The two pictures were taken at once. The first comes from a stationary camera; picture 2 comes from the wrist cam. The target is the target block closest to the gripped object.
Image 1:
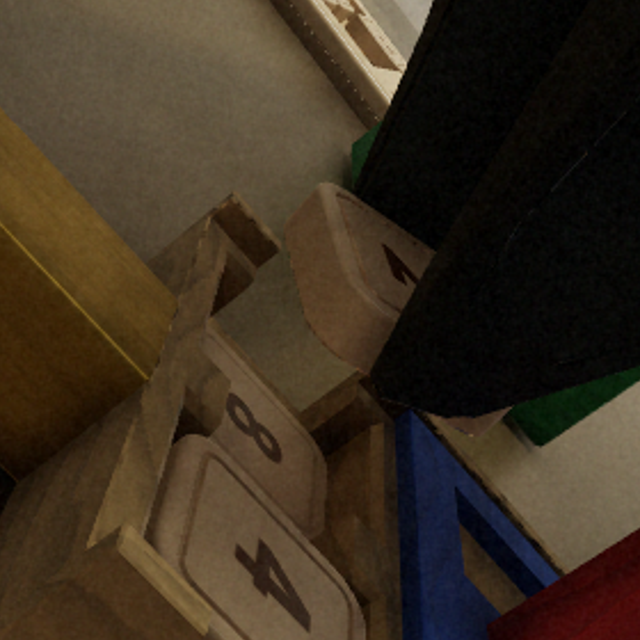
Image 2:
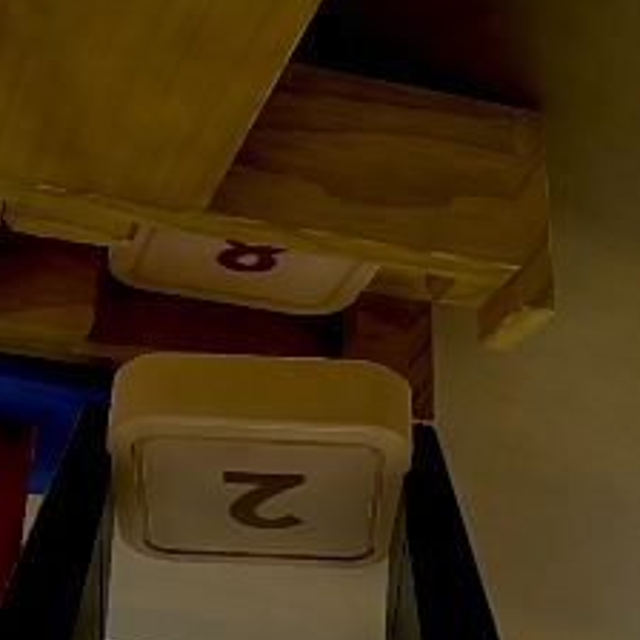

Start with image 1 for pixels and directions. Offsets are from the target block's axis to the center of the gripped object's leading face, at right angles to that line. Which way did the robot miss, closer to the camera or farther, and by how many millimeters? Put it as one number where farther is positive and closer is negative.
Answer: +1.5 mm

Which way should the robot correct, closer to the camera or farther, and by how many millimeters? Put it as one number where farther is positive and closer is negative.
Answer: -1.5 mm

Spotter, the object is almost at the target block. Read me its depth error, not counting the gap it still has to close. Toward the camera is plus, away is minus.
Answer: -1.5 mm

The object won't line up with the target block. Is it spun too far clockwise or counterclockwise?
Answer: It's spun 16° too far counterclockwise.

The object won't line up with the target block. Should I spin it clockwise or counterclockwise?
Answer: Spin it 16° clockwise.

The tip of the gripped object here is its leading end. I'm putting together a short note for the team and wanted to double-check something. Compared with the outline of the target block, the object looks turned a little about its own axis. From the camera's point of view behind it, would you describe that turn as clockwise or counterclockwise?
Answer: Counterclockwise

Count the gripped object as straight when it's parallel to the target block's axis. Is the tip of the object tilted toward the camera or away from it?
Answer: away

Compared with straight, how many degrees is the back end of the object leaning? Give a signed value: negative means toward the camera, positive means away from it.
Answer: -6°

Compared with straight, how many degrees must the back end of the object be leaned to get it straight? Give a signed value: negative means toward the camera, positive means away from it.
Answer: +6°

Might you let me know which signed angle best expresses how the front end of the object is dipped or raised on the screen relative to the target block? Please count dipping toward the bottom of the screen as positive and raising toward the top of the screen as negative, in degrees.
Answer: +9°

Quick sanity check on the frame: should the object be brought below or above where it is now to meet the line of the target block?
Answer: Below

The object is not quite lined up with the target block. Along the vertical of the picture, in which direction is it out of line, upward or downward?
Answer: Upward

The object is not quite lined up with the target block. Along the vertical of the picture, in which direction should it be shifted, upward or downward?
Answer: Downward

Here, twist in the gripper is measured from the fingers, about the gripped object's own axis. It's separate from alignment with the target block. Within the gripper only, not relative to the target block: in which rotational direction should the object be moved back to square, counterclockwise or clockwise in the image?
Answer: Clockwise

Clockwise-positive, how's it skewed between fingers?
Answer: -2°

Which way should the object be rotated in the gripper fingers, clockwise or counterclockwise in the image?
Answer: Clockwise
